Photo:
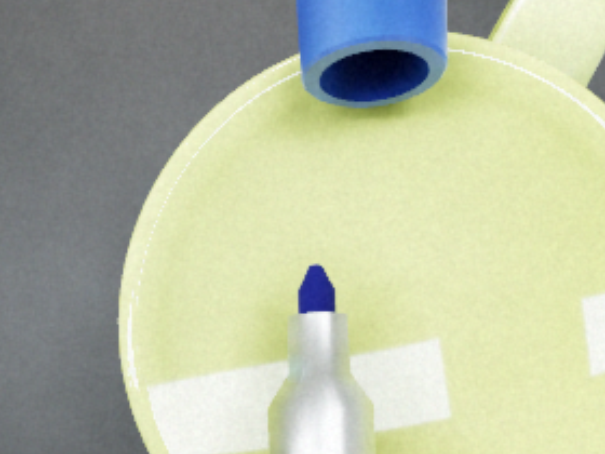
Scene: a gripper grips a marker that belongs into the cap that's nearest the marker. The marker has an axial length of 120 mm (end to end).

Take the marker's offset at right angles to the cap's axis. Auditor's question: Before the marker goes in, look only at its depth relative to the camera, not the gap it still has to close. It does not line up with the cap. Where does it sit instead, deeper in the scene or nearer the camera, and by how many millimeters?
Nearer the camera, 3 mm

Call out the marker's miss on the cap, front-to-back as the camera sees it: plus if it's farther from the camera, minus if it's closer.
-3 mm

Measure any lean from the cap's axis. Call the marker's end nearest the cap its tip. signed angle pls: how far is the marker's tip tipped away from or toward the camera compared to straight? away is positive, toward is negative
+3°

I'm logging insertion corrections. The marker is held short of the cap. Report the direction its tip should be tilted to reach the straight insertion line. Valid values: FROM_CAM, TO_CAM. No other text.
TO_CAM

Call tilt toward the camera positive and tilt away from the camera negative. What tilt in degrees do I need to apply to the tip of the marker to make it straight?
+3°

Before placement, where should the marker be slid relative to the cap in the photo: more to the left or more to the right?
It should be slid more to the right.
